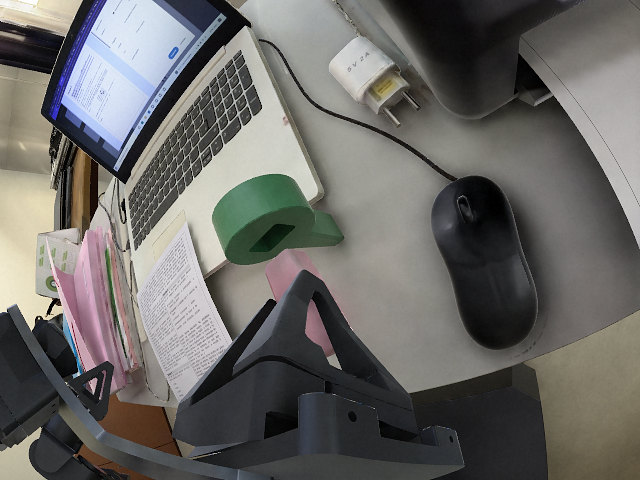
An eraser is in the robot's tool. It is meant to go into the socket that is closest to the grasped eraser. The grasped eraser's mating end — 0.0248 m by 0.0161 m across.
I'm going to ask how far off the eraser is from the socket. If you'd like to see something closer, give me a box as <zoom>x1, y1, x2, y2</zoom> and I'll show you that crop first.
<zoom>220, 180, 440, 400</zoom>
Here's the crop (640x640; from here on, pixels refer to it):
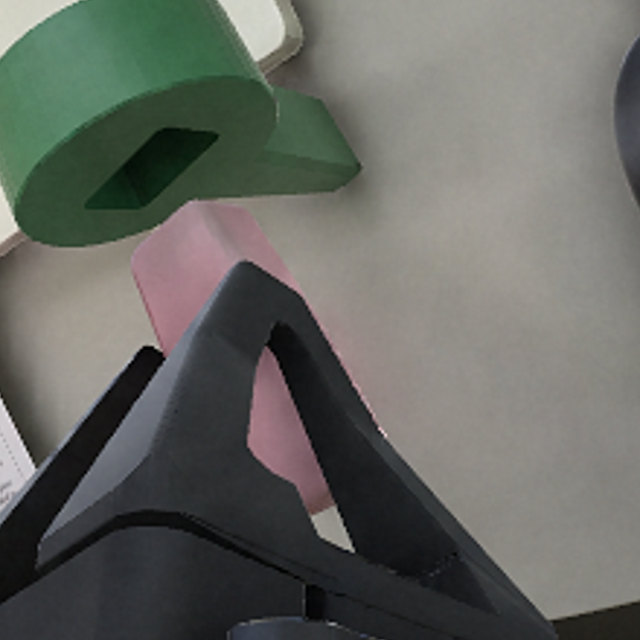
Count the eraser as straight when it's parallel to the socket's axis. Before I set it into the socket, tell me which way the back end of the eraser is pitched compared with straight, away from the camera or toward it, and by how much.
Toward the camera by 5°
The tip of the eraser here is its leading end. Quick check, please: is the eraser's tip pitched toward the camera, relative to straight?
No
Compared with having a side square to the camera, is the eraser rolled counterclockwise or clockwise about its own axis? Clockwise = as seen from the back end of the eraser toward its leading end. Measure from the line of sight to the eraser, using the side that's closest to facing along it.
Counterclockwise
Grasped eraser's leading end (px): [182, 226]
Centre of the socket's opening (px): [151, 171]
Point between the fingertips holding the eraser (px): [216, 323]
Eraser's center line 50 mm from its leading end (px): [302, 453]
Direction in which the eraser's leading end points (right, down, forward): [-0.46, -0.78, 0.42]
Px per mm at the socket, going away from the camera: 2.1
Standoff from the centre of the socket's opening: 13.8 mm
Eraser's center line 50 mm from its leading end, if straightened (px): [302, 456]
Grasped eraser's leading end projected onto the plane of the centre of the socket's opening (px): [154, 169]
